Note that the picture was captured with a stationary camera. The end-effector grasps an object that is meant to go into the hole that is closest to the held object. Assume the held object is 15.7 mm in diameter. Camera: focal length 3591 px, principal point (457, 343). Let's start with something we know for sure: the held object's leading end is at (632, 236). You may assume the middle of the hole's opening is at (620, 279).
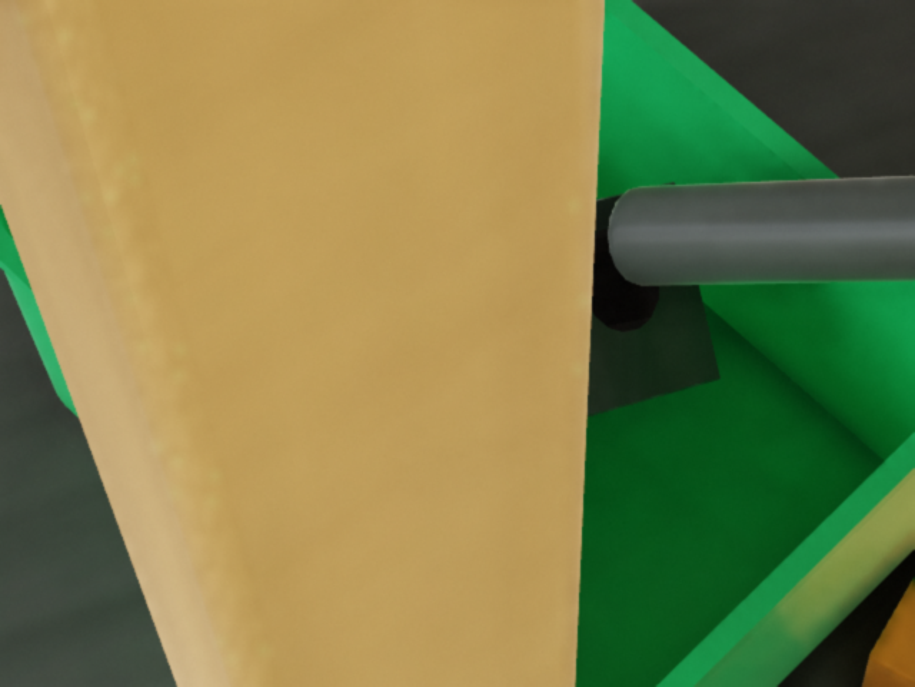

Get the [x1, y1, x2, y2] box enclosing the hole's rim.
[580, 226, 659, 332]

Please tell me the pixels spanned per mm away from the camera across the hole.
4.5

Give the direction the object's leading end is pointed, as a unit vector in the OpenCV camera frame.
[-0.78, 0.00, 0.63]

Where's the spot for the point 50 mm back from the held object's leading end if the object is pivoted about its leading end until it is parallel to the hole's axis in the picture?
(855, 186)

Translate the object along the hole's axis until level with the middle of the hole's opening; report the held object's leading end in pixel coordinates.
(608, 241)

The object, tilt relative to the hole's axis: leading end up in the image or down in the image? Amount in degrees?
Up, 9 degrees

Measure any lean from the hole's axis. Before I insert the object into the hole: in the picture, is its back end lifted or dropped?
Dropped

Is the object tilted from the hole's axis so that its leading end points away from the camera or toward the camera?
Toward

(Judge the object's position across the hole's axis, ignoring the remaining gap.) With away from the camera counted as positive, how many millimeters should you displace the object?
0.8 mm

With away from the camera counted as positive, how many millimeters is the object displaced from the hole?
-0.8 mm

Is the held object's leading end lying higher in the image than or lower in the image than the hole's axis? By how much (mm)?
Higher, 6.4 mm
